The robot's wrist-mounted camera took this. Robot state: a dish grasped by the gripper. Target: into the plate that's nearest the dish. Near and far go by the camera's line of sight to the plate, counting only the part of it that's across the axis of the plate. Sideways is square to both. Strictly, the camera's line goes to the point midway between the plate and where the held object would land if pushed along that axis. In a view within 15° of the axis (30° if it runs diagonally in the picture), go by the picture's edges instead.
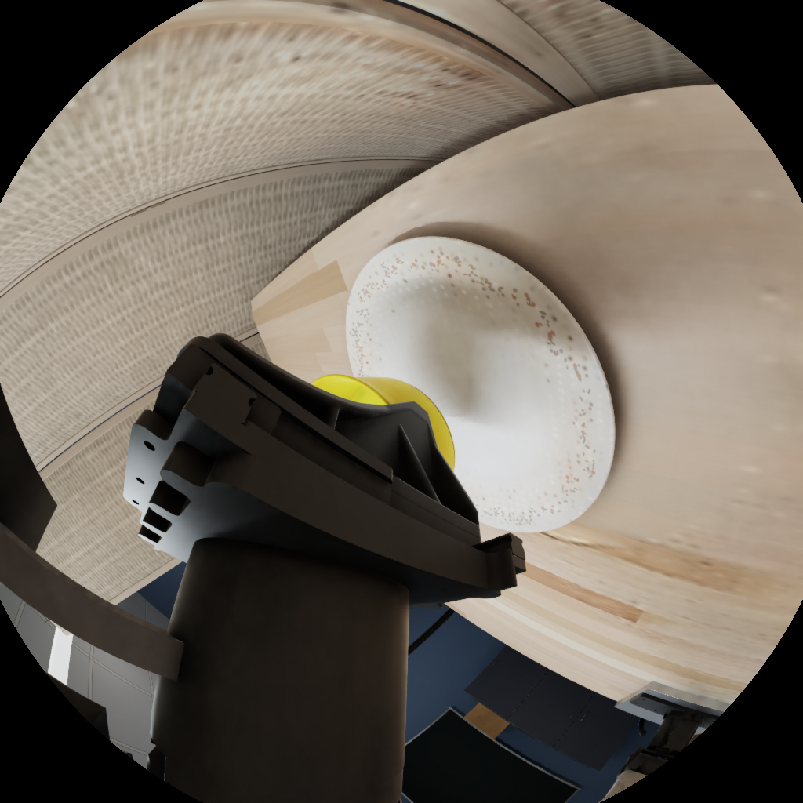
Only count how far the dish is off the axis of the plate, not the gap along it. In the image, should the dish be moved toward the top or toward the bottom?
Bottom

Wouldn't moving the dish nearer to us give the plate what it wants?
Yes

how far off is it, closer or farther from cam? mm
farther, 2.2 mm

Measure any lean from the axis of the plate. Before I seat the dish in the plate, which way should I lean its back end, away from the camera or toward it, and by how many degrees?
Away from the camera, by 21 degrees.

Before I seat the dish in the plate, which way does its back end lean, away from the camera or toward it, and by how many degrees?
Toward the camera, by 21 degrees.

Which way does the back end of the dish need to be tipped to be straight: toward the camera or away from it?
The back end needs to be tipped away from the camera.

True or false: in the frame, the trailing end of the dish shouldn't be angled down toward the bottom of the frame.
False

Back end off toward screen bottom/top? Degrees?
Toward screen top, 6°
